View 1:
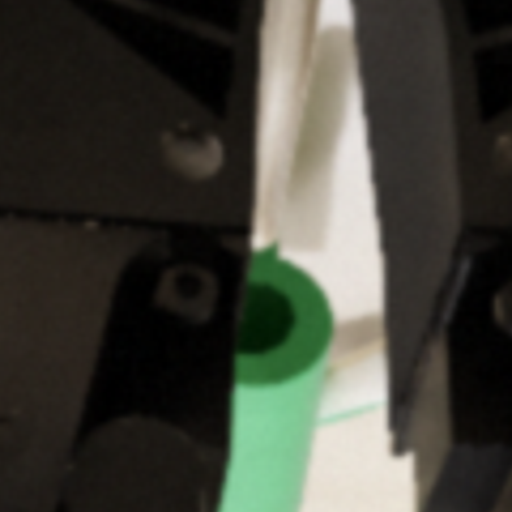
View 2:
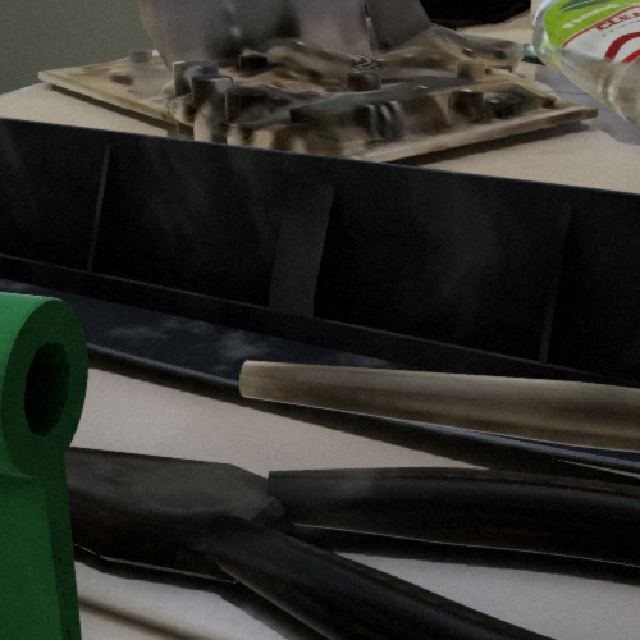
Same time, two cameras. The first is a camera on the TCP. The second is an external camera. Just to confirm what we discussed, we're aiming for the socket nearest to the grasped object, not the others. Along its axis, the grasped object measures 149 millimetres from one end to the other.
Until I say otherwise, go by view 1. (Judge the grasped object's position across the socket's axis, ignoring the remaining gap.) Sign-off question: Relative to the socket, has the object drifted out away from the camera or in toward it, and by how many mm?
In toward the camera, 4.2 mm
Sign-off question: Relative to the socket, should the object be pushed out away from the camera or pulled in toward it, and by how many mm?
Out away from the camera, 4.2 mm
